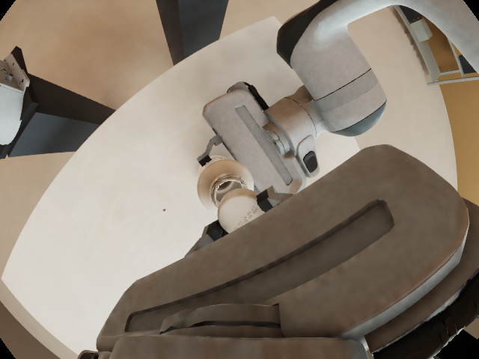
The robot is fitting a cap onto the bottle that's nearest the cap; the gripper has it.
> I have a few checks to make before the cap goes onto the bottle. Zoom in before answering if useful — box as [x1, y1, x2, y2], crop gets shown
[180, 170, 280, 270]
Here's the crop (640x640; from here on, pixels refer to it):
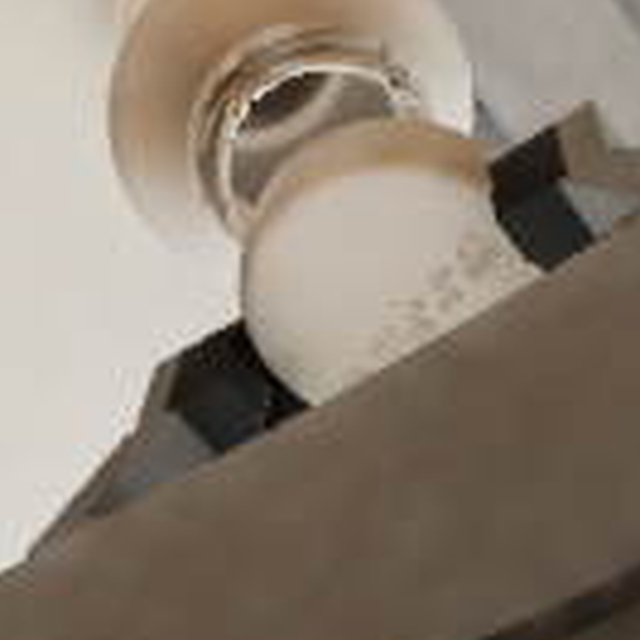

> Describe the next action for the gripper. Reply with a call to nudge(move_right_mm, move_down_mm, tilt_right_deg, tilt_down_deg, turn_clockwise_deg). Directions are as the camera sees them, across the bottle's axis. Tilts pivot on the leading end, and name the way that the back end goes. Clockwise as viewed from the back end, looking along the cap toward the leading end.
nudge(-4.5, -5.1, 15, -8, 0)

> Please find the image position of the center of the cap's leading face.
(398, 256)

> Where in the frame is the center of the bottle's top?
(327, 167)

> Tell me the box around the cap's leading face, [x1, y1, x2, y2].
[250, 116, 547, 382]

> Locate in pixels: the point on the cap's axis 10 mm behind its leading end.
(393, 291)

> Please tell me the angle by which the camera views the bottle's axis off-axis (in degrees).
17°

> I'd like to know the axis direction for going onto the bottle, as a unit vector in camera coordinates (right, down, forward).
[-0.20, -0.16, 0.97]

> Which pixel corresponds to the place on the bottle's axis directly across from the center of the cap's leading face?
(363, 220)

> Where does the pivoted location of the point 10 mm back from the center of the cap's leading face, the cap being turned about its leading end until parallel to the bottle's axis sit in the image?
(415, 280)

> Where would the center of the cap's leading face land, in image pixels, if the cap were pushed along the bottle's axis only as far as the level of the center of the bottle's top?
(357, 198)
